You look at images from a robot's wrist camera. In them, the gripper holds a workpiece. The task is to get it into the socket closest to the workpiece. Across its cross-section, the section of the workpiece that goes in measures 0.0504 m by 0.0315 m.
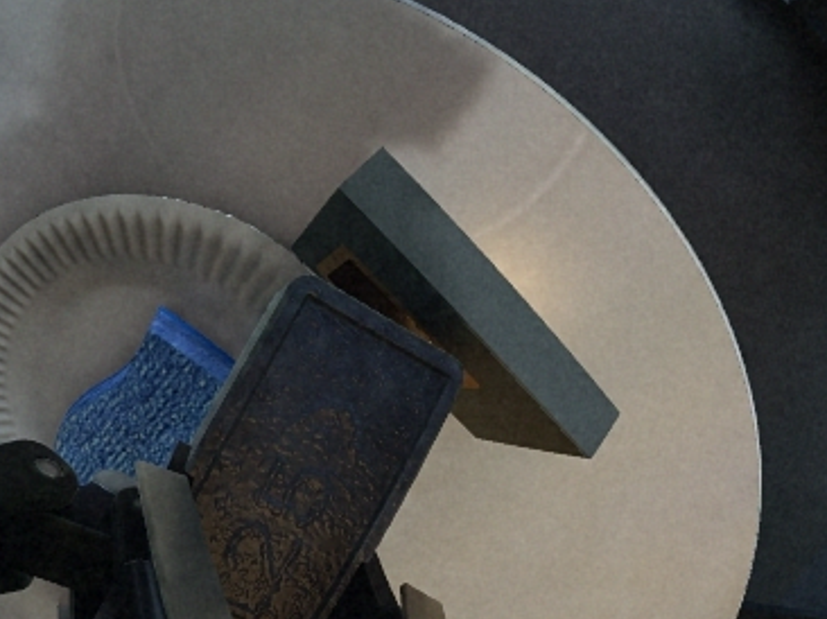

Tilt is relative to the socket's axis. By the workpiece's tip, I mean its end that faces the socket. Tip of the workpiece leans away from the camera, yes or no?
No
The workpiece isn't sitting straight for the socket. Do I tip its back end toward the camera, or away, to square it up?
Toward
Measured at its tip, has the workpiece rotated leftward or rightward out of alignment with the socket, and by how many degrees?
Leftward, 15°
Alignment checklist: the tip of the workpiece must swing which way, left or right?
right
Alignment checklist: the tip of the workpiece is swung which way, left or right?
left
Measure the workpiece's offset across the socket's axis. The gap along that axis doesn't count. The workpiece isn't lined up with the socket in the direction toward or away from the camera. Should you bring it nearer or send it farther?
Farther
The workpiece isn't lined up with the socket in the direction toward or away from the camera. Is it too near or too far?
Too near
